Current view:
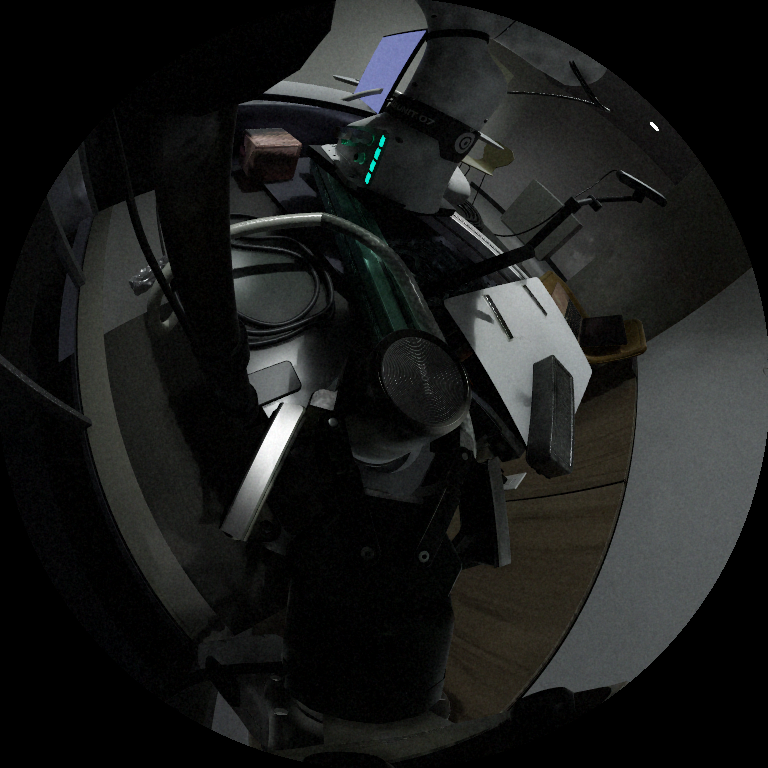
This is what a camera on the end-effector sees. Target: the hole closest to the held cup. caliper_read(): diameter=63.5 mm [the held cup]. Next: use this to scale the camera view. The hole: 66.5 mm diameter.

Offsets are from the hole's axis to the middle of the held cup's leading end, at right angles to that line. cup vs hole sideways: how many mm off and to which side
15 mm, left
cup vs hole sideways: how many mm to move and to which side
15 mm, right
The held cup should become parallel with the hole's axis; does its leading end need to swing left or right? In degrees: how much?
0°
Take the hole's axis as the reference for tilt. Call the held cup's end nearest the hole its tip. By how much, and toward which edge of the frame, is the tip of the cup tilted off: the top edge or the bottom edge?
2° toward the bottom edge
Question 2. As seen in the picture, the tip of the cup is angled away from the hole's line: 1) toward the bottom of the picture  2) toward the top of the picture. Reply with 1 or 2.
1
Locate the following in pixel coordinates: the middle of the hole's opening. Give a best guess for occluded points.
(385, 429)
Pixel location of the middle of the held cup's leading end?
(373, 421)
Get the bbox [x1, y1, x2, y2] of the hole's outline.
[343, 388, 423, 473]
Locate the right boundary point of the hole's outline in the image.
(423, 433)
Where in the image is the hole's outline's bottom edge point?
(385, 473)
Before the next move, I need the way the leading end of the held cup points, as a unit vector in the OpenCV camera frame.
[-0.40, 0.41, 0.82]
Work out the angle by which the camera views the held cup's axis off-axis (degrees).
28°
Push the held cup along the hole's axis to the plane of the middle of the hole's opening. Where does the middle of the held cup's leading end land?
(366, 425)
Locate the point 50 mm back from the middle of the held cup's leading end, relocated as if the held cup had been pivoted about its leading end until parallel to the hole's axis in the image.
(407, 395)
